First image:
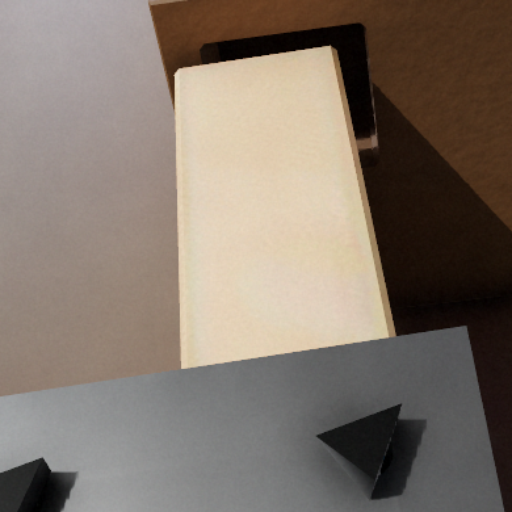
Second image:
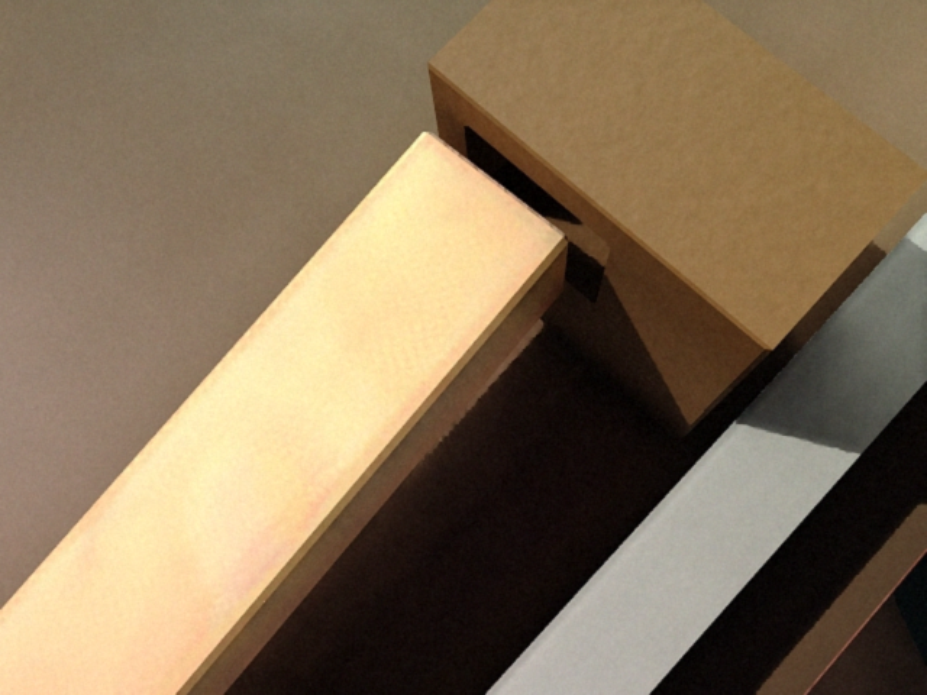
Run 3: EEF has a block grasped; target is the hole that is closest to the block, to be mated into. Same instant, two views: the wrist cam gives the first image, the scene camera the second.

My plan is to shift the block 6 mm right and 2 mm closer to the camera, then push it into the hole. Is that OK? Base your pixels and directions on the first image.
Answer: Not yet. Swing the block's rear end 3 degrees left, pivoting on its leading end. Then make that move, and push it straight in.
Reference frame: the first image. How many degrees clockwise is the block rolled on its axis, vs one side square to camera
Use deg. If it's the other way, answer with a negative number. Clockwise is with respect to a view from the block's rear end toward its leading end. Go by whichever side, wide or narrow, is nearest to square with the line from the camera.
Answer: -2
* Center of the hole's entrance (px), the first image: (293, 107)
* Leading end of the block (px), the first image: (265, 125)
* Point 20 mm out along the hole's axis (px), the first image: (295, 160)
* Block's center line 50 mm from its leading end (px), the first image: (284, 279)
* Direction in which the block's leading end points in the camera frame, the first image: [-0.09, -0.72, 0.69]
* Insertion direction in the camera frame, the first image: [-0.03, -0.70, 0.72]
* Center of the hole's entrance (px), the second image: (533, 220)
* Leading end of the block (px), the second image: (500, 213)
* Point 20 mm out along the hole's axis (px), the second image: (461, 294)
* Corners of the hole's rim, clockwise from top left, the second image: (463, 122), (611, 246), (594, 305), (471, 199)
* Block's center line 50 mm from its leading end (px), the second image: (329, 411)
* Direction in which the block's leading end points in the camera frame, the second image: [0.64, -0.76, 0.12]
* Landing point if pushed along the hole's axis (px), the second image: (510, 203)
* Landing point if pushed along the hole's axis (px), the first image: (265, 118)
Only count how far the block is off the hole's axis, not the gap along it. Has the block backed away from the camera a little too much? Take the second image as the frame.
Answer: Yes
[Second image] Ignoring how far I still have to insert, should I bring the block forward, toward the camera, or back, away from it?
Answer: I should bring it forward.
